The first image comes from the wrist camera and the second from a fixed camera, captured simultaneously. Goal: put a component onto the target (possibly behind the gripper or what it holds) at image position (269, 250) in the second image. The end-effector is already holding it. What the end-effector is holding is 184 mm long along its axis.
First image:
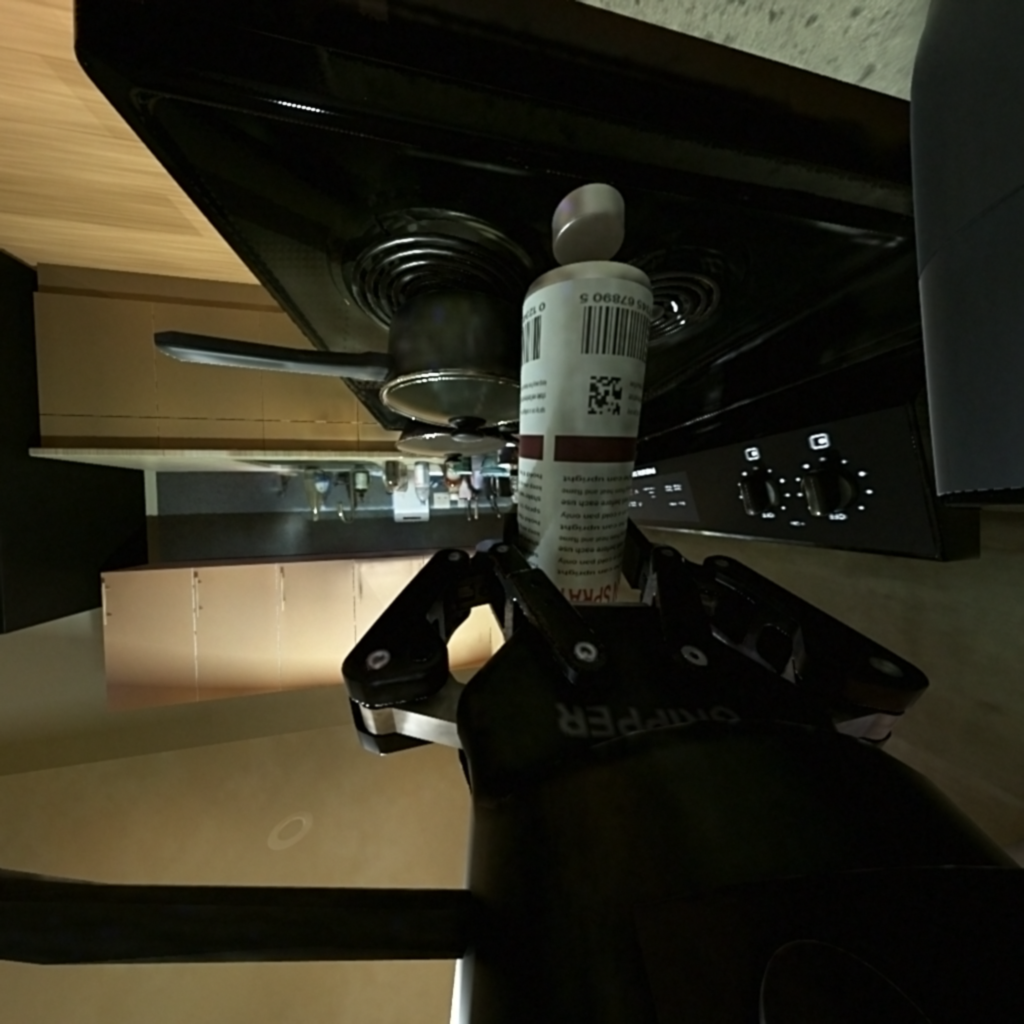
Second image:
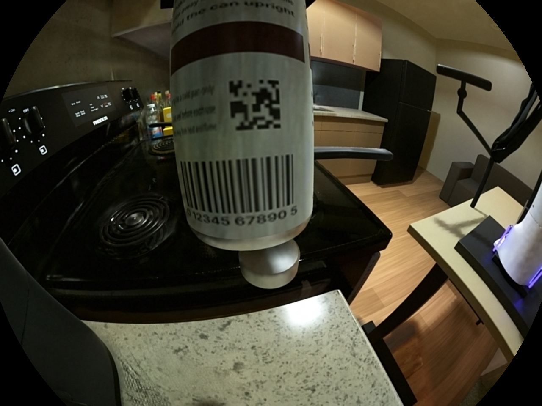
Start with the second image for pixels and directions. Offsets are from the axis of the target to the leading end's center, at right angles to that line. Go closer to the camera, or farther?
Closer.
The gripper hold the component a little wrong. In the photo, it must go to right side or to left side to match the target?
Right side
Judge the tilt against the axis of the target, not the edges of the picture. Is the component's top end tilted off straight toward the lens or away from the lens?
Away from the lens, 13.1 degrees.
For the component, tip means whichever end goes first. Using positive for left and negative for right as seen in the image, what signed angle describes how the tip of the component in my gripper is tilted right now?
-2.7°
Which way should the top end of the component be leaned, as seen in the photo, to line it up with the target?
Right
